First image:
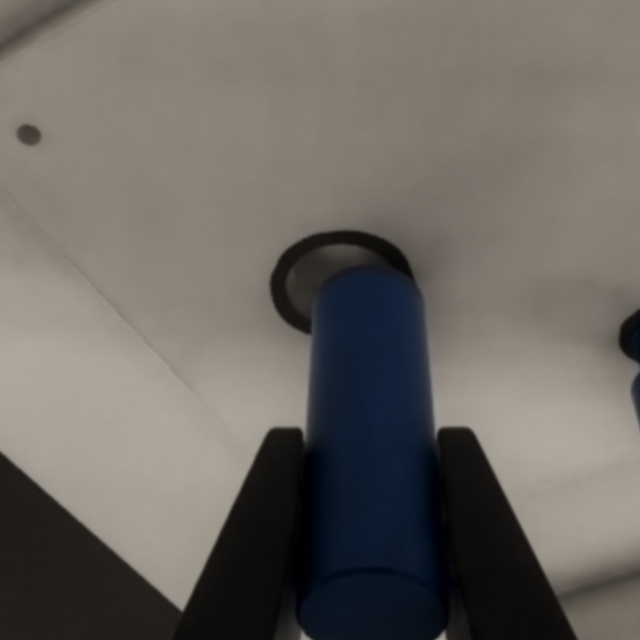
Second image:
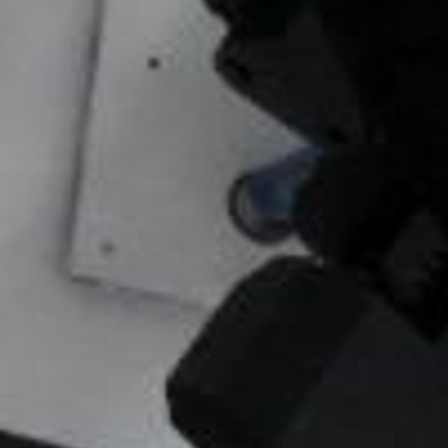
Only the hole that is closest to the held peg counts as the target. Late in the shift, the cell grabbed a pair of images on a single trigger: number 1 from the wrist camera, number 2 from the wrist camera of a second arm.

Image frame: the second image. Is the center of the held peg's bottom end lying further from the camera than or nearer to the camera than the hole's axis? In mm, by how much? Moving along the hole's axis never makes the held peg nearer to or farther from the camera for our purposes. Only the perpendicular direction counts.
2.8 mm further
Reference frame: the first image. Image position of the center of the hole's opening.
(342, 289)
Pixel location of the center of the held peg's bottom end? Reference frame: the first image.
(368, 306)
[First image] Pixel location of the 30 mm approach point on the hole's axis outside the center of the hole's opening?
(337, 442)
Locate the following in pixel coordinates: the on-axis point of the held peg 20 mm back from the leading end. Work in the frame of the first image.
(369, 407)
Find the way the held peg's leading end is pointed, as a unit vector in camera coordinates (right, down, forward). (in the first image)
[0.04, -0.56, 0.82]
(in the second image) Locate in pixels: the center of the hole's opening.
(263, 207)
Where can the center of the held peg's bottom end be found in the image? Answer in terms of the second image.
(274, 191)
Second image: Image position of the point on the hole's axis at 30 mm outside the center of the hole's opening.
(305, 193)
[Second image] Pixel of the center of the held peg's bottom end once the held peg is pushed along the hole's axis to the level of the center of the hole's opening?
(266, 194)
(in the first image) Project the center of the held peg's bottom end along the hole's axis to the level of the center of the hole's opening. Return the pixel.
(368, 281)
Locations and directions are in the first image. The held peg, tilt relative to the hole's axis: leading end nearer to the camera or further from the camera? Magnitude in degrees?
1° further
